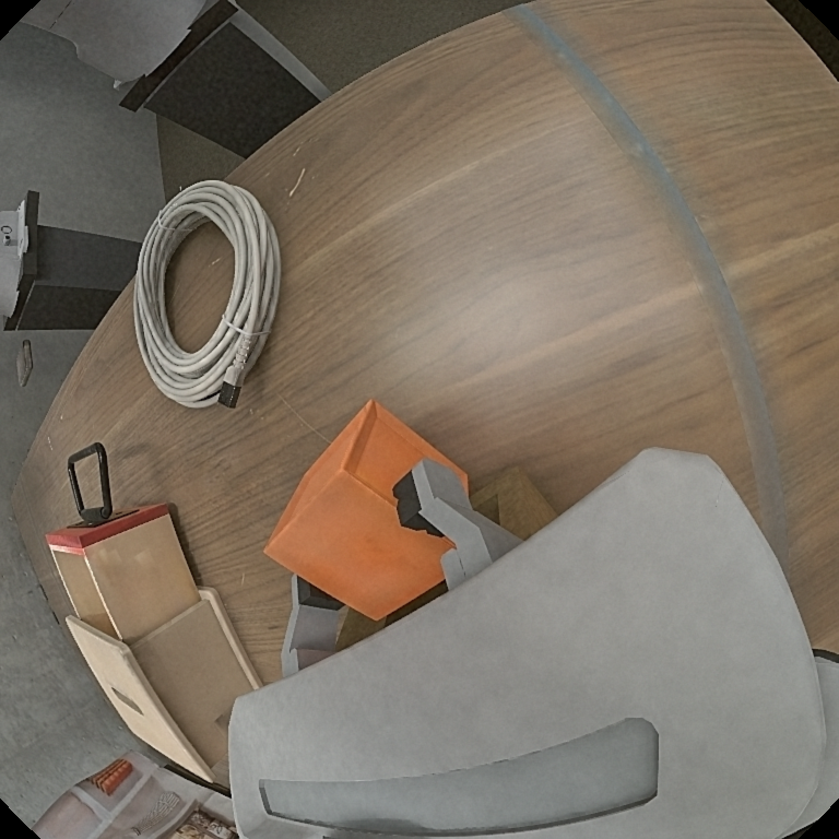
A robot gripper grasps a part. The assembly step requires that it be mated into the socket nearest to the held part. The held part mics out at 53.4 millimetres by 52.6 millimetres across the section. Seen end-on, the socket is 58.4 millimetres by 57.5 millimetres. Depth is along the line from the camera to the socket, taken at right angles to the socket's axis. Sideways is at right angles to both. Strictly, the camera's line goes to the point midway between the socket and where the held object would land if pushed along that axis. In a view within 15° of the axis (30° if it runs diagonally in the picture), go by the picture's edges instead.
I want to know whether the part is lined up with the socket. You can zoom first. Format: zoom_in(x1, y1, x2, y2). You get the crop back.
zoom_in(230, 410, 520, 700)
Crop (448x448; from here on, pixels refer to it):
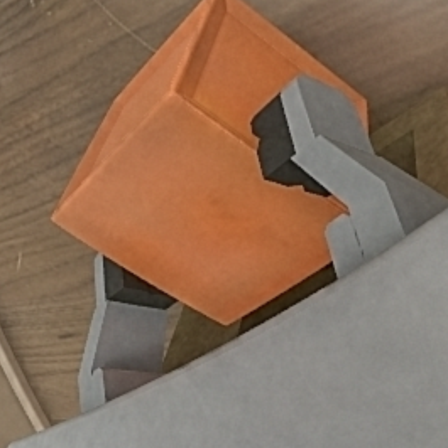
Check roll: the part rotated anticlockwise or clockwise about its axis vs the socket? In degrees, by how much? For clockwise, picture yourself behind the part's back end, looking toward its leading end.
Clockwise, 1.2°
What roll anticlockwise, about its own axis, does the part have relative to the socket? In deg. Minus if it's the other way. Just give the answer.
-1.2
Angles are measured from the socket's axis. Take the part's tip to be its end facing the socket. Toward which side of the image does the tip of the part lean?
Right
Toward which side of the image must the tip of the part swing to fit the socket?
Left
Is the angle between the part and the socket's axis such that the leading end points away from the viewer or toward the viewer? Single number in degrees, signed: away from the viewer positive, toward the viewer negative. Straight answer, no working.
0.9
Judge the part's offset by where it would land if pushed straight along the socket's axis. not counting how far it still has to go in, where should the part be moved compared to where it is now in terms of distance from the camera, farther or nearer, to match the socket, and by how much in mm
nearer, 2.4 mm
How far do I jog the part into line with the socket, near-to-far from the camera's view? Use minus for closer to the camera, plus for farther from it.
-2.4 mm
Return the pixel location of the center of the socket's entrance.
[329, 238]
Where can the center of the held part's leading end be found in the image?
[300, 212]
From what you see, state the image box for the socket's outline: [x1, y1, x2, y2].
[232, 128, 423, 353]
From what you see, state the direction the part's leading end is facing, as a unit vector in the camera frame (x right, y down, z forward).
[0.75, 0.62, 0.24]
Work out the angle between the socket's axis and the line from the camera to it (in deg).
60.9°
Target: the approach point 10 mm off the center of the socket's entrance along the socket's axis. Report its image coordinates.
[305, 216]
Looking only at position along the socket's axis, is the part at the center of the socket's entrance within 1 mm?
No
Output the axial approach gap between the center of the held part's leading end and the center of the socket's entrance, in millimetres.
10.6 mm
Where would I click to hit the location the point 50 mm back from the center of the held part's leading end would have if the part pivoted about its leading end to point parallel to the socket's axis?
[168, 81]
